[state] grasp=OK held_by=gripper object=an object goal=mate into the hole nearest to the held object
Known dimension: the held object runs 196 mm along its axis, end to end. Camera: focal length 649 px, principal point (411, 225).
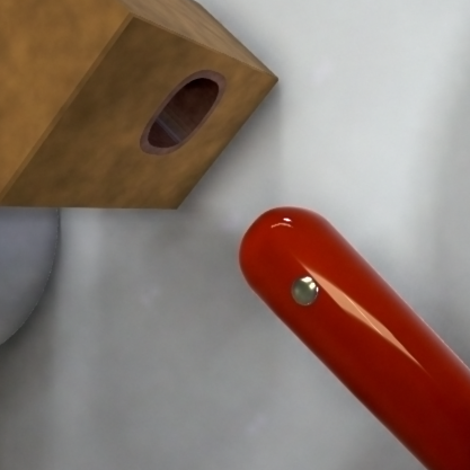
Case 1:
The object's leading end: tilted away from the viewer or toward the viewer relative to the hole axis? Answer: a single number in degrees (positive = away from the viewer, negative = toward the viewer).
0.6
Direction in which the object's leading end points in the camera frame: [-0.71, -0.68, 0.19]
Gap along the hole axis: 34.5 mm

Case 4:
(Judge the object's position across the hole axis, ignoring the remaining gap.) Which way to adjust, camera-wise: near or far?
Far.
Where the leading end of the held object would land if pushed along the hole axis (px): (136, 98)
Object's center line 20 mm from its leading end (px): (334, 300)
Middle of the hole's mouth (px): (184, 113)
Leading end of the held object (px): (258, 221)
